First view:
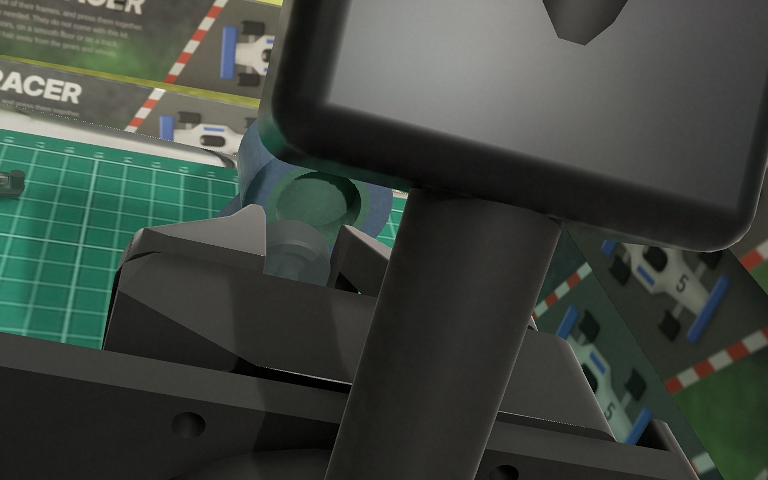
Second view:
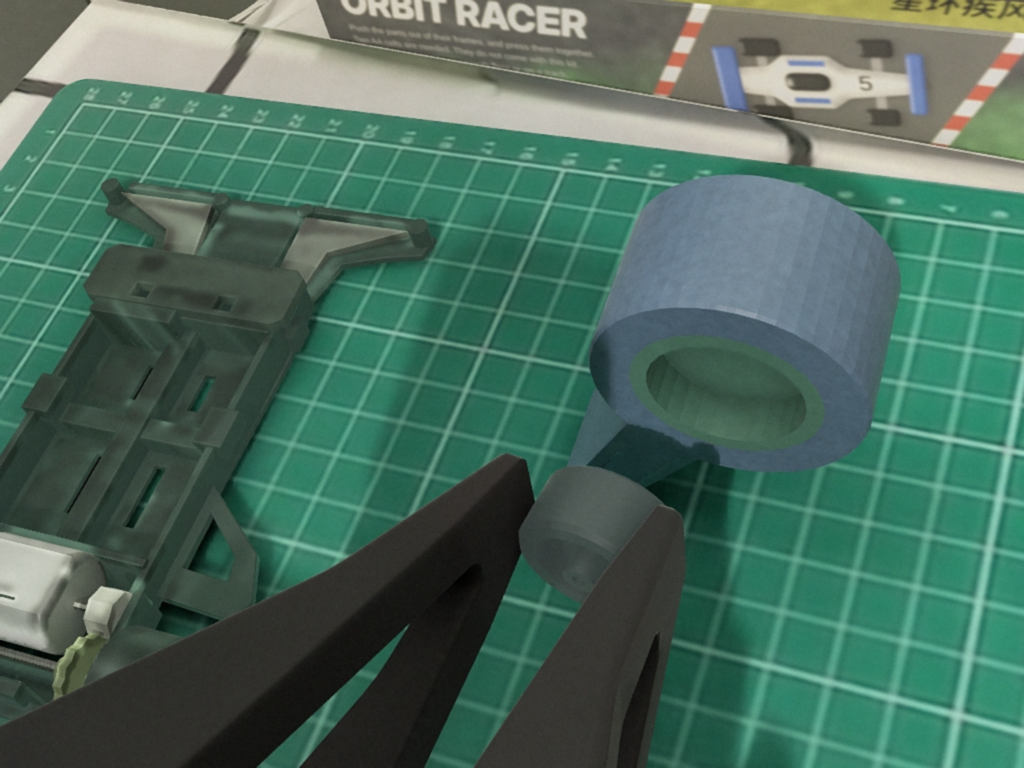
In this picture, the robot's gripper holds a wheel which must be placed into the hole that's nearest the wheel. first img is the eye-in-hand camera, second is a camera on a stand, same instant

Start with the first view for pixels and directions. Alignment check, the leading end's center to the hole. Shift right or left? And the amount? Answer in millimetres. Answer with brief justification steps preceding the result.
Leading end at [287, 254], hole at [318, 207]
Gap along the axis ≈ 21.1 mm
Pushed straight in, it lands at [279, 206]
Its miss has a component of 38.1 px left
Scale that way ≈ 3.65 px/mm
Offset = 38.1 / 3.65 = 10.4 mm
Answer: 10.4 mm right
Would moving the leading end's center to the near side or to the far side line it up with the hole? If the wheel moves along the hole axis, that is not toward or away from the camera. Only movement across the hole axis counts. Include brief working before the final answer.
The first view: leading end at [287, 254], hole at [318, 207]
The second view: leading end at [616, 510], hole at [724, 396]
Let g be the gap along the axis, d the offset away from the first view's camera, and s the offset to the right in the first view
s ≈ -10.4 mm
In the first view it looks 9.8 mm out along the axis: 0.59 g + 0.81 d + 0.03 s = 9.8
In the second view it looks 19.8 mm out along the axis: 0.85 g + 0.43 d - 0.31 s = 19.8
Solving: g = 20.9 mm, d = -2.7 mm
Answer: Far side
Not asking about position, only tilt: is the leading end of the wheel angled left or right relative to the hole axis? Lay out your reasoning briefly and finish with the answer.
Leading end at [287, 254]
10 mm back along its center line: [287, 276]
If it were straight, that would be at [292, 279]
The difference has a component of 3.8 px left
At about 4.13 px/mm, that's 3.8 / 4.13 = 0.9 mm
Its tail end leans asin(0.9 / 10) = 5° that way, so its leading end points right
Answer: Right
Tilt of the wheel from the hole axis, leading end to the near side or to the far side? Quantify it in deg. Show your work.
If it were straight, the wheel would be seen about 39° from end-on
It's seen about 32° from end-on
Its tail end leans 39 - 32 = 7° to the near side, so its leading end points to the far side
Answer: 7° to the far side
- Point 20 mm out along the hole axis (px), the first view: [329, 252]
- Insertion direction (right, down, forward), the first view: [-0.19, -0.61, 0.77]
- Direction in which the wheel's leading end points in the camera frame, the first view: [-0.09, -0.51, 0.85]
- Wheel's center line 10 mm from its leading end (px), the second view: [586, 566]
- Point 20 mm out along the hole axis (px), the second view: [690, 513]
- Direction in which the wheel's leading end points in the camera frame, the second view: [0.46, -0.73, 0.51]
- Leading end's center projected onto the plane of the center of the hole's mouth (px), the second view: [655, 390]
